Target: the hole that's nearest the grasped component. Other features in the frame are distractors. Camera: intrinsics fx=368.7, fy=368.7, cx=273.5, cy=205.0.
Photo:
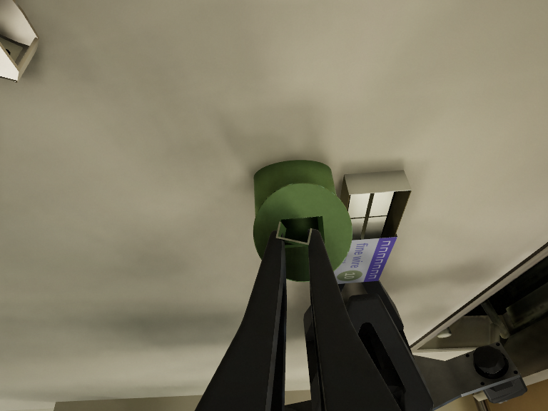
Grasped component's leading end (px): [296, 237]
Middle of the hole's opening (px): [302, 232]
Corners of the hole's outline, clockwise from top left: [280, 219], [322, 216], [325, 244], [283, 248]
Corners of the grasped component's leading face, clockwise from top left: [284, 228], [311, 234], [308, 247], [282, 241]
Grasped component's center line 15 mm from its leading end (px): [295, 235]
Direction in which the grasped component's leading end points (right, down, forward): [0.09, 0.14, 0.99]
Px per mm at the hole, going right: 2.9
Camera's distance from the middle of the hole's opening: 12.7 cm
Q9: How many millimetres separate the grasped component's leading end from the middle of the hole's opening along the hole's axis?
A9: Can't tell exactly when looking along the axis: roughly 0 to 12 mm. A side view would help.
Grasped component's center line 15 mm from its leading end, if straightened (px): [299, 240]
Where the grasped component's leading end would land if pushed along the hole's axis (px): [296, 237]
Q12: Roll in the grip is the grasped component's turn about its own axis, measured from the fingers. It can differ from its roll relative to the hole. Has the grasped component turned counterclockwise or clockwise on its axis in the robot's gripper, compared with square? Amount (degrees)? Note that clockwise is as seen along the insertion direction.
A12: Clockwise, 14°
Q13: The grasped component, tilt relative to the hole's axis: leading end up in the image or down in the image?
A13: Down
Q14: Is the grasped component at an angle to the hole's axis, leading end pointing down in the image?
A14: Yes
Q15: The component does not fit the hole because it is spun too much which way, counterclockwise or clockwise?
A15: clockwise
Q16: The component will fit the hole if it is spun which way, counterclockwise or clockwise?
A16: counterclockwise
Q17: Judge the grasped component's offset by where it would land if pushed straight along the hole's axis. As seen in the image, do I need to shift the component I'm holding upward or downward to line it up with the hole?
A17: upward
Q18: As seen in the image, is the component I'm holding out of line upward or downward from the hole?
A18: downward
